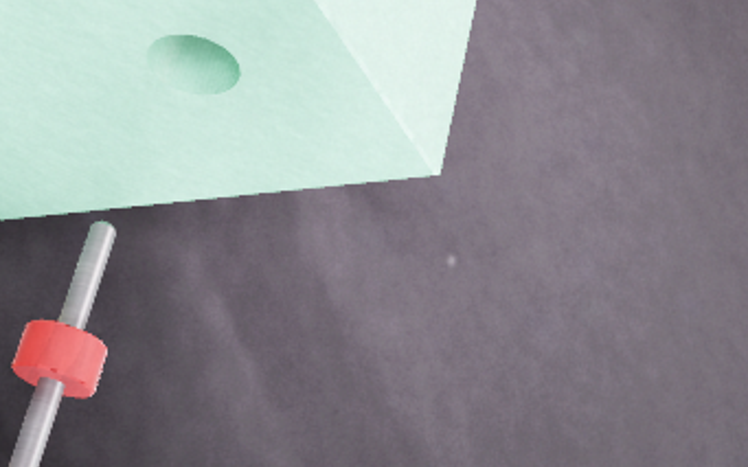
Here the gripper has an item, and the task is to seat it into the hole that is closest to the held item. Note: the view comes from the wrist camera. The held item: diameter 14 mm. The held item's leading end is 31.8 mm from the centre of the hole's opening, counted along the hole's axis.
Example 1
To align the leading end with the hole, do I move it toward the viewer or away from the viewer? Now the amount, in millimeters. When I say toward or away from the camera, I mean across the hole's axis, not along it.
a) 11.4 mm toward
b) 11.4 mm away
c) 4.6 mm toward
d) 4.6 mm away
c
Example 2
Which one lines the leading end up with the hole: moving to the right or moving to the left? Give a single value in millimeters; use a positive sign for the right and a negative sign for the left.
6.1
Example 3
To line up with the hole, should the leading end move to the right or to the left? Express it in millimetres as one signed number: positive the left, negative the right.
-6.1
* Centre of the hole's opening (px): (192, 65)
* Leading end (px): (105, 225)
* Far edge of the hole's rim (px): (183, 91)
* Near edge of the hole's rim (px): (202, 37)
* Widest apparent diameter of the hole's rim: 97 px
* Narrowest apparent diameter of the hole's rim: 57 px
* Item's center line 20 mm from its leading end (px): (69, 331)
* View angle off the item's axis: 66°
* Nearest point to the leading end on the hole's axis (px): (143, 224)
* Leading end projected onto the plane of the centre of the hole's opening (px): (154, 70)
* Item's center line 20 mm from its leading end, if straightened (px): (70, 331)
